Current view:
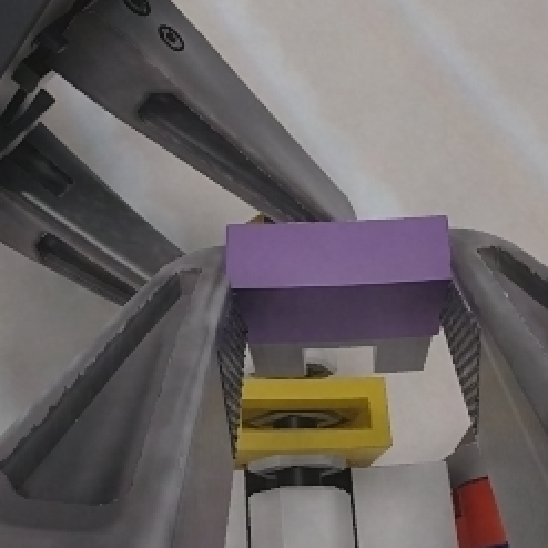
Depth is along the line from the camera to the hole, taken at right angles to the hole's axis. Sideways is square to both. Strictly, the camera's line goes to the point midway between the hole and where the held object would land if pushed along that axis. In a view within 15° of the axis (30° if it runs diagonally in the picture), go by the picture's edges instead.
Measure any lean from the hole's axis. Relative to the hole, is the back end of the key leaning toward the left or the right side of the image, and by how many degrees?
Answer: Toward the left side, 9.2 degrees

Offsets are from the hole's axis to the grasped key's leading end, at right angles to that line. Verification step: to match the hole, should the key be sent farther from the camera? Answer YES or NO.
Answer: YES

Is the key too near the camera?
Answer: Yes

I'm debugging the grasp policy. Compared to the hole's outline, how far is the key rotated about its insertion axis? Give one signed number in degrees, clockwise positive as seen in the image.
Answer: 2.3°

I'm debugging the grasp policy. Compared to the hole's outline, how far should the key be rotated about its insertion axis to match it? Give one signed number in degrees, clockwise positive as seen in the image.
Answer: -2.3°

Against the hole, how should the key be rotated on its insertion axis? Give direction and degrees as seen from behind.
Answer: Anticlockwise 2.3°

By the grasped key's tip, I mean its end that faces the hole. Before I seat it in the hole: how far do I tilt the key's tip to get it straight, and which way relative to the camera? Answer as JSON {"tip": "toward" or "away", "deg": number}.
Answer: {"tip": "toward", "deg": 6.7}

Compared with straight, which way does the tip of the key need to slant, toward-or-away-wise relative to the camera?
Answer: Toward the camera

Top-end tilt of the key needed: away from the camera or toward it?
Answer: The top end needs tilting 6.7° away from the camera.
